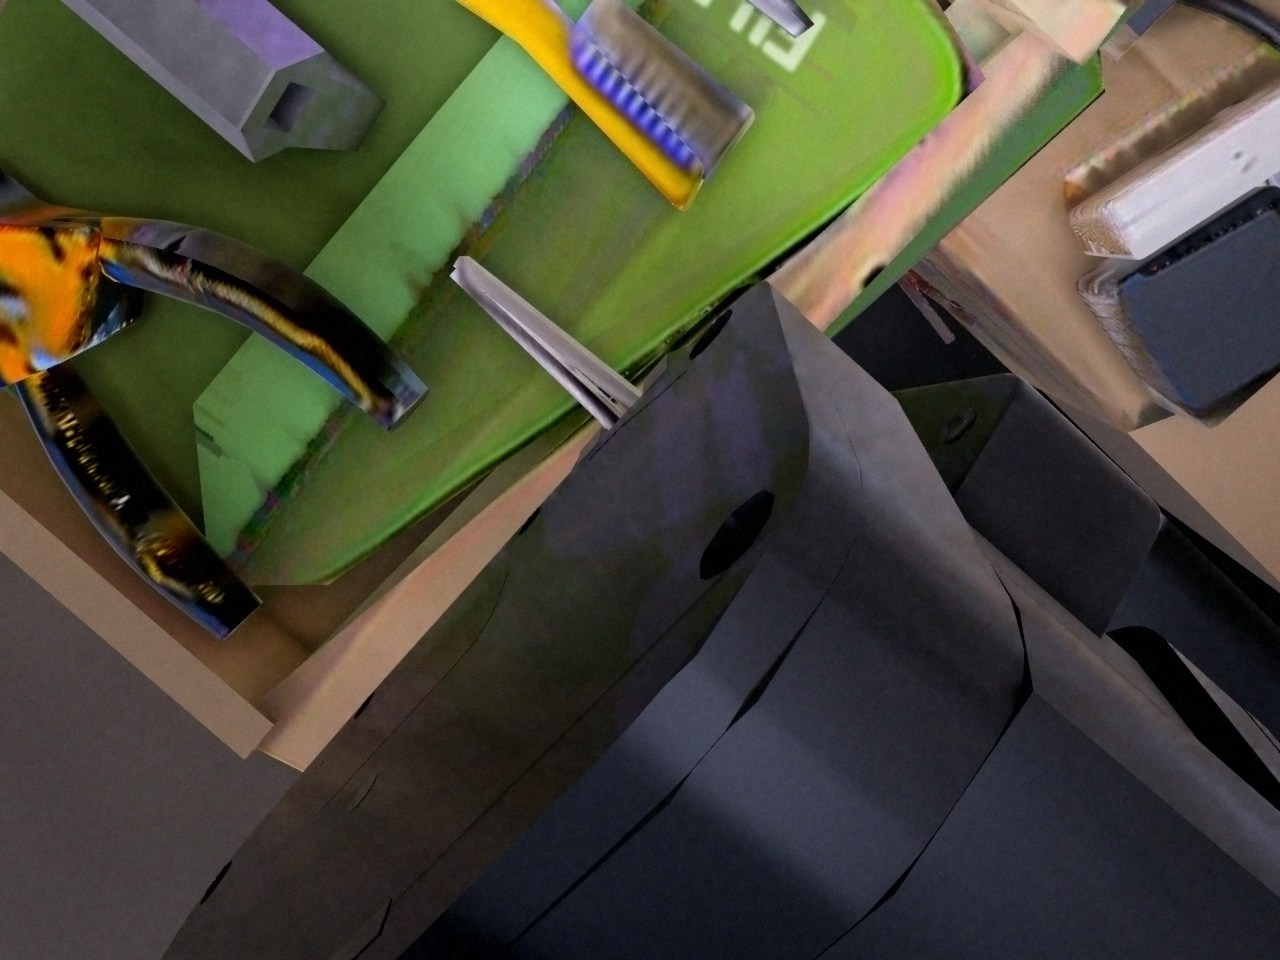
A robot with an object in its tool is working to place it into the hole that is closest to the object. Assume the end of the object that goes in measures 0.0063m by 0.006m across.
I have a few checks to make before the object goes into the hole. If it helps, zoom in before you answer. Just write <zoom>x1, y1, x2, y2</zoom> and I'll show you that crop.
<zoom>240, 50, 640, 450</zoom>
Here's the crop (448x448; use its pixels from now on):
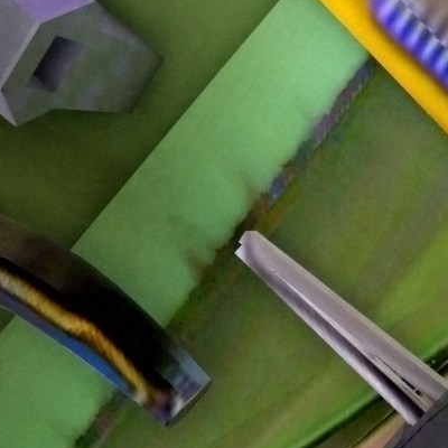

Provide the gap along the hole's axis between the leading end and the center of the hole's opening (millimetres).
34.4 mm

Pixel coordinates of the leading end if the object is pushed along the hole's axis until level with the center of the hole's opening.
x=71, y=94

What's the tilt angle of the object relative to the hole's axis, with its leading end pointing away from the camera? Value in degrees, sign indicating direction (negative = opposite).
-1

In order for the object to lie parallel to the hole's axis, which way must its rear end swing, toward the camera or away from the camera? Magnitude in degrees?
toward, 1°

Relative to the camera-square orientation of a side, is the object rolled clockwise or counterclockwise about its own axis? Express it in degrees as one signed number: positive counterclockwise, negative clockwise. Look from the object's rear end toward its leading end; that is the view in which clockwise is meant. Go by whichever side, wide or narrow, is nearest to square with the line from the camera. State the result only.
+11

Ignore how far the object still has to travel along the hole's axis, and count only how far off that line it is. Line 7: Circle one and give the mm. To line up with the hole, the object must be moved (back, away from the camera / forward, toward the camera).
Forward, toward the camera, 9.6 mm

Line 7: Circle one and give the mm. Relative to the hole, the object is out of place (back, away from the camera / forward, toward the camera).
Back, away from the camera, 9.6 mm

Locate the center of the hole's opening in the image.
x=55, y=65

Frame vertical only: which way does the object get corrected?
Toward the top

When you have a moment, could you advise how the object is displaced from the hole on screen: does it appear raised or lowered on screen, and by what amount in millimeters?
Lowered, 1.7 mm

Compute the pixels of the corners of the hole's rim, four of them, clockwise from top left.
x=56, y=35, x=85, y=43, x=54, y=92, x=24, y=87

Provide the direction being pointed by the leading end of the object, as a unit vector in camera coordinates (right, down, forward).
[-0.76, -0.65, -0.05]

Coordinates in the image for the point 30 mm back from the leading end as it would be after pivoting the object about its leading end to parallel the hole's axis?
x=393, y=366

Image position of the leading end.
x=244, y=240

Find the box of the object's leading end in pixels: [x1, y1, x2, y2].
[230, 230, 257, 250]

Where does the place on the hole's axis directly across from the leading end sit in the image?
x=238, y=220

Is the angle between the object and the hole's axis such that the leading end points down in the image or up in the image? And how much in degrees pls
0°
